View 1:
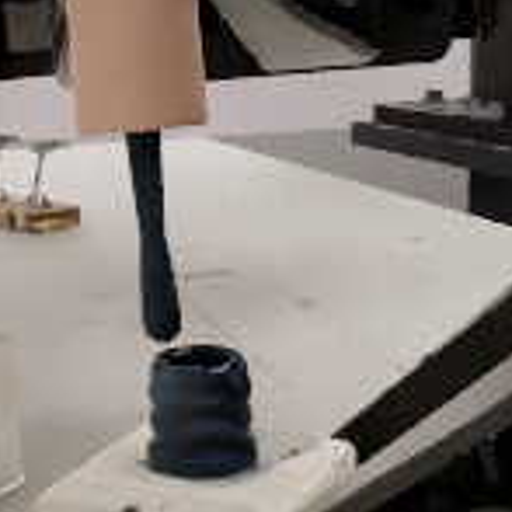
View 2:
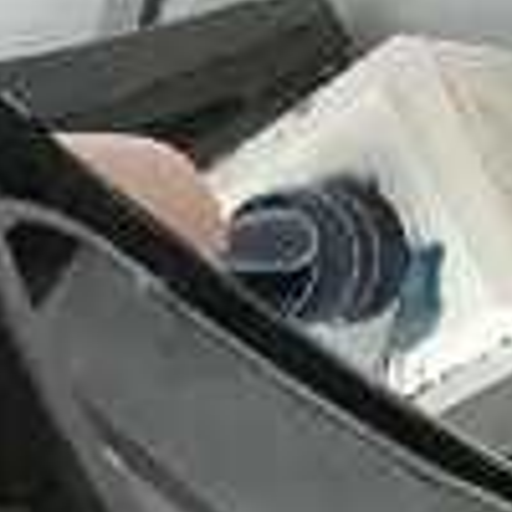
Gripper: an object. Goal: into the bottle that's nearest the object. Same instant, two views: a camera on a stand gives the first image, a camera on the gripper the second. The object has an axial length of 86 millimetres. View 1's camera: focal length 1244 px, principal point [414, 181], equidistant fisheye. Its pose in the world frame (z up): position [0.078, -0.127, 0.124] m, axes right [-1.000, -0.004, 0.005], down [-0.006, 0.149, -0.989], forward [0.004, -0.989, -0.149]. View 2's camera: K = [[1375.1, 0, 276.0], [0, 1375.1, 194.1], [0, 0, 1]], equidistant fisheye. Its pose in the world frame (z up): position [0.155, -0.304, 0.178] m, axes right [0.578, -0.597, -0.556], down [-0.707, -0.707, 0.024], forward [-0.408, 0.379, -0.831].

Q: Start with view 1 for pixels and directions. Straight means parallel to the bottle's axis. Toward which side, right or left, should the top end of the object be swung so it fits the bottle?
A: right
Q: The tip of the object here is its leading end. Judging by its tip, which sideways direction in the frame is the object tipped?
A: Right
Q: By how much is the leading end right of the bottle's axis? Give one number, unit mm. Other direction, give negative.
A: -3.9
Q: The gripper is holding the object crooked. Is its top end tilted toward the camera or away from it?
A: away
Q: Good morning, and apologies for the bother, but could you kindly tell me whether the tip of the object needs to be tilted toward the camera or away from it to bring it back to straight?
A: Away
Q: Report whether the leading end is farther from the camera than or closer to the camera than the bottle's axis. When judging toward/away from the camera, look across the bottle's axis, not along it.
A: Farther
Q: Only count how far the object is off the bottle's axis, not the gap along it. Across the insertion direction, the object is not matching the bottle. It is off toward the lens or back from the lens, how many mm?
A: Back from the lens, 2.3 mm.
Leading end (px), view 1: [163, 341]
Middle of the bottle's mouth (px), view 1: [197, 357]
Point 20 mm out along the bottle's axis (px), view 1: [192, 186]
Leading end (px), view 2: [298, 238]
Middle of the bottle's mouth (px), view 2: [266, 260]
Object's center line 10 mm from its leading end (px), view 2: [239, 244]
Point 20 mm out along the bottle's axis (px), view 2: [111, 278]
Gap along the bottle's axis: 1.3 mm
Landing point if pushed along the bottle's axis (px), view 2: [307, 237]
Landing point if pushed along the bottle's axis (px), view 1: [164, 352]
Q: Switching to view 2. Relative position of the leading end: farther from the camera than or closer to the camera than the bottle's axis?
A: Closer
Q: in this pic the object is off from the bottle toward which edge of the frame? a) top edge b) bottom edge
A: a
